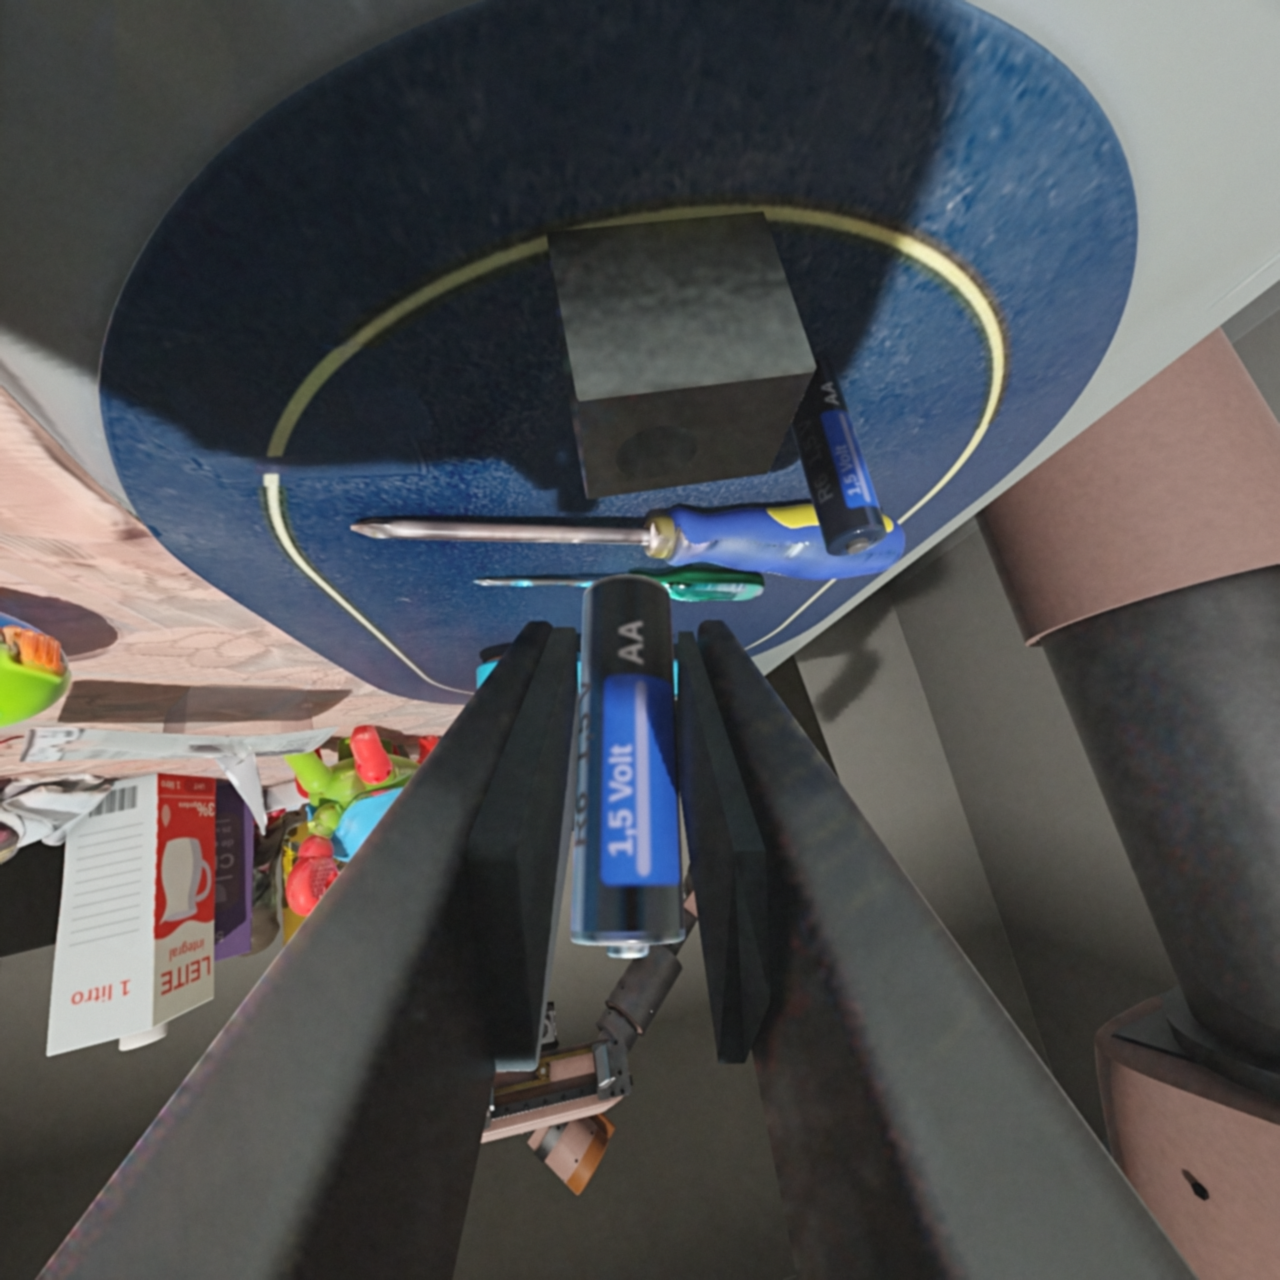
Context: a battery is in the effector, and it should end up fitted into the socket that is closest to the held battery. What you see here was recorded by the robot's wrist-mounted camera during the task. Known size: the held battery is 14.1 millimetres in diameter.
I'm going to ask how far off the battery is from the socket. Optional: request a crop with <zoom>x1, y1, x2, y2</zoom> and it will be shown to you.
<zoom>200, 250, 930, 980</zoom>
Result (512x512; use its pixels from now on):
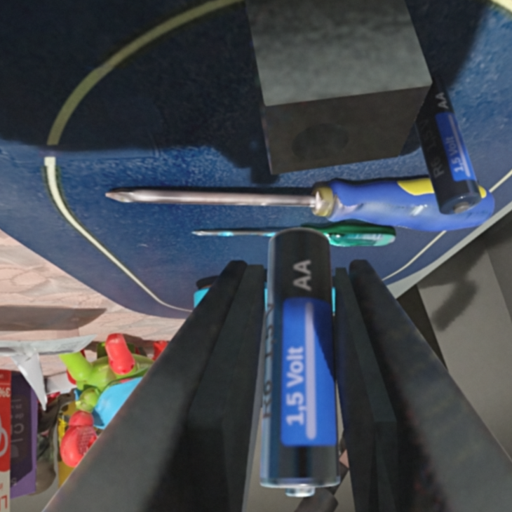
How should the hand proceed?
Tilt the battery's back end 8.6° right and 10.5° away from the camera, pivoting on its leading end. Shift the battery 10.1 mm right and 8.2 mm away from the camera. Then slide it straight in.
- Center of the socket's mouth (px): (320, 142)
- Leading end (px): (299, 242)
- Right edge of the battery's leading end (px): (330, 239)
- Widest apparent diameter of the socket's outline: 59 px
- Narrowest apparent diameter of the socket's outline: 35 px
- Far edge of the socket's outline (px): (322, 159)
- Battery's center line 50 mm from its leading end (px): (300, 492)
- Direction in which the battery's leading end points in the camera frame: [-0.01, -0.90, 0.43]
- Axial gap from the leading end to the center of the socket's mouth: 29.8 mm
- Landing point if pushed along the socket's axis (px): (278, 132)
